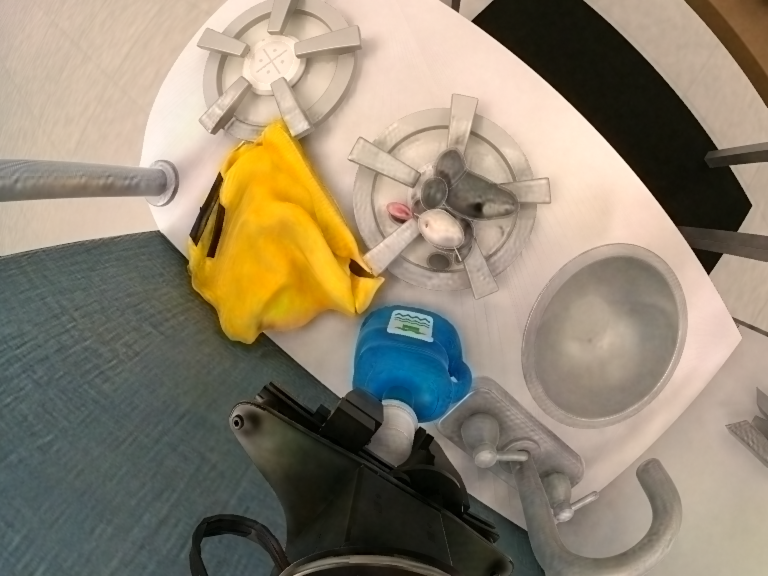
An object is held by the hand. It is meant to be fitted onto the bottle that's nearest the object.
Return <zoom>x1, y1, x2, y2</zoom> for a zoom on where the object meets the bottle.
<zoom>320, 370, 430, 480</zoom>
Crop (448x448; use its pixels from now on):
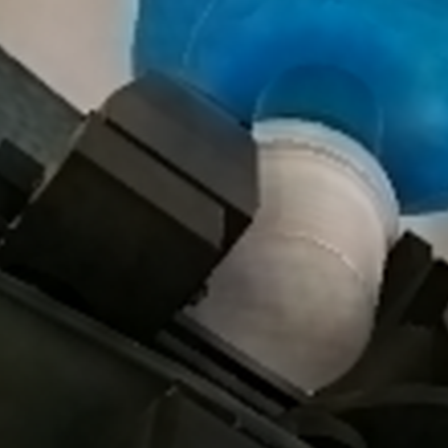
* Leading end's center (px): (286, 219)
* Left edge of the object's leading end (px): (175, 200)
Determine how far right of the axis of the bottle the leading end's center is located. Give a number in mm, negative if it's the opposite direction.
-2
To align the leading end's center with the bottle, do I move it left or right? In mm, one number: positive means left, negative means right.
-2
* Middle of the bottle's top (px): (310, 169)
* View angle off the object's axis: 24 deg
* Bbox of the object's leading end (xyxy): [175, 117, 398, 316]
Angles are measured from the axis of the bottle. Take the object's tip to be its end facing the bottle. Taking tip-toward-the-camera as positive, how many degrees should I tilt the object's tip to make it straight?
9 degrees
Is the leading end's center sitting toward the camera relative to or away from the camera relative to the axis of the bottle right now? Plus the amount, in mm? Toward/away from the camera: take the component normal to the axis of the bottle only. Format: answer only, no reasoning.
Away, 3 mm
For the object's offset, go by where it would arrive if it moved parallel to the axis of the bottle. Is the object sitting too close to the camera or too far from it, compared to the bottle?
Too far
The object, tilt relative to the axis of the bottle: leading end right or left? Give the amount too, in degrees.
Left, 2 deg
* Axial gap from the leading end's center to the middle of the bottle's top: 7 mm
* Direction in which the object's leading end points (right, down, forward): [0.06, -0.05, 1.00]
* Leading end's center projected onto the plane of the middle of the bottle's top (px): (292, 188)
